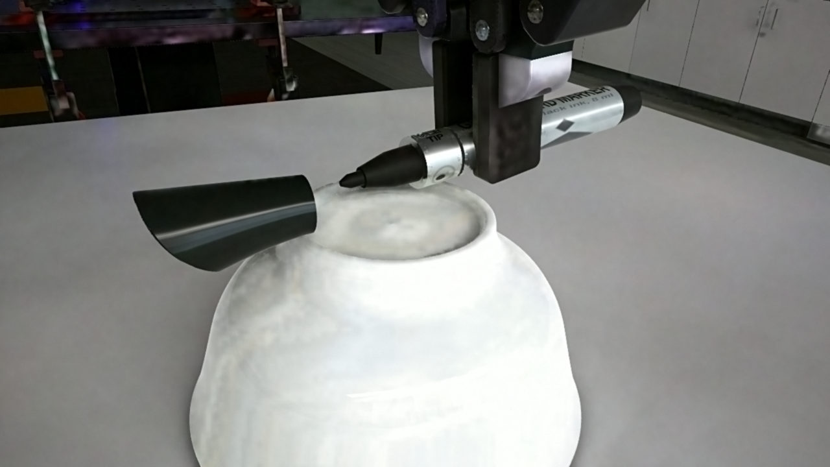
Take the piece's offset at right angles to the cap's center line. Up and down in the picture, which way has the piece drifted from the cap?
Up
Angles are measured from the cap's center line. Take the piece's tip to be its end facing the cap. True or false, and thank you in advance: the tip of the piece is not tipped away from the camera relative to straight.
True
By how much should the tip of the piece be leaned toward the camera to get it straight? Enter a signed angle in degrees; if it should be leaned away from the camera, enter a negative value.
-3°
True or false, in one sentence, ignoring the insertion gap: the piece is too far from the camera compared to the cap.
True, it is too far from the camera.
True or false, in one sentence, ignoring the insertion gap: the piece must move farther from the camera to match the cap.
False, it must not move farther from the camera.
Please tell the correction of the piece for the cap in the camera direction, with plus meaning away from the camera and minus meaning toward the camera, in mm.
-1.6 mm
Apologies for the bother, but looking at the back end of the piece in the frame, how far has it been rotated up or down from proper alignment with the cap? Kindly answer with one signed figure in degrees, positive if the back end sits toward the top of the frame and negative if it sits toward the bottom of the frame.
+6°
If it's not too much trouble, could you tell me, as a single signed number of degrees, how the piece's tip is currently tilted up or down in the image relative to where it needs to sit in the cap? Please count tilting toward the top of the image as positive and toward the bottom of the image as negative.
-6°
